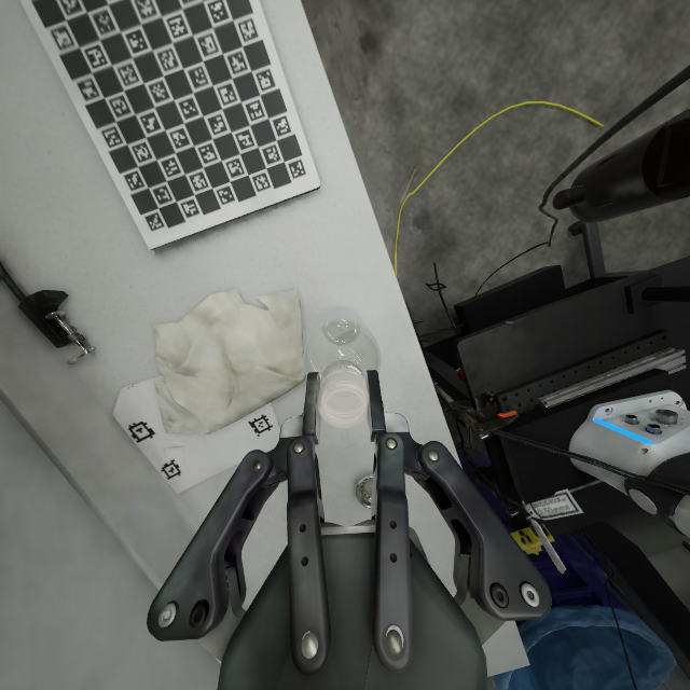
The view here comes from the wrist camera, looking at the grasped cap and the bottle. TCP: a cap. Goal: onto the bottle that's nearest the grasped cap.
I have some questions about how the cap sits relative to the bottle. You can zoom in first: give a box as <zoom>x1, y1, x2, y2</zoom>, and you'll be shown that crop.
<zoom>280, 350, 390, 460</zoom>
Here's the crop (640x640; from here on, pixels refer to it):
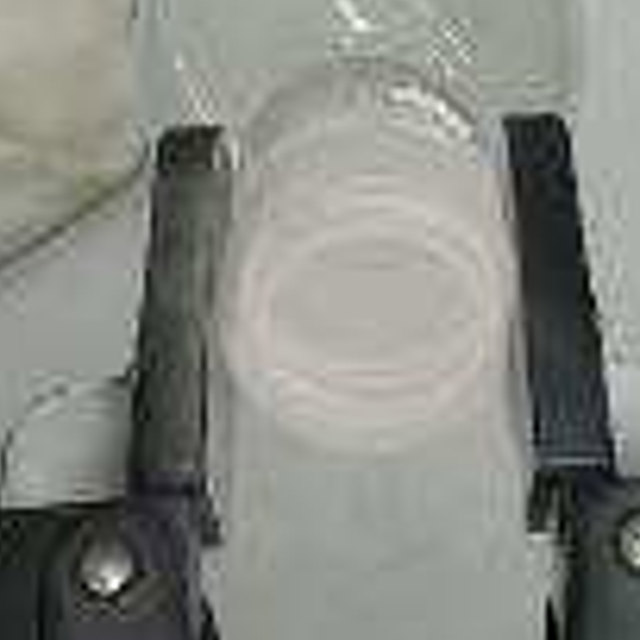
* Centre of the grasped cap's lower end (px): (367, 230)
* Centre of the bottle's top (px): (363, 185)
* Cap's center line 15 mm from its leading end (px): (370, 308)
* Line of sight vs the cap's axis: 30 degrees
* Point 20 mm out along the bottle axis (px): (364, 258)
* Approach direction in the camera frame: [-0.02, -0.22, 0.97]
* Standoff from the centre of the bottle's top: 12.5 mm
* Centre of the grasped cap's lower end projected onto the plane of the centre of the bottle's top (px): (366, 186)
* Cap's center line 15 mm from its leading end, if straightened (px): (369, 293)
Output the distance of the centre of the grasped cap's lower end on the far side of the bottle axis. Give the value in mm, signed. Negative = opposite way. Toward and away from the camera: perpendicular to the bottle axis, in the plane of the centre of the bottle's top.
0.2
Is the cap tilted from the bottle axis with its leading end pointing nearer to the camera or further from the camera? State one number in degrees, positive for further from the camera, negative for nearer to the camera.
-6
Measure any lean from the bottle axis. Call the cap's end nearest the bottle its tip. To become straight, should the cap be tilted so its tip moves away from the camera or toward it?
It should be tilted so its tip moves away from the camera.
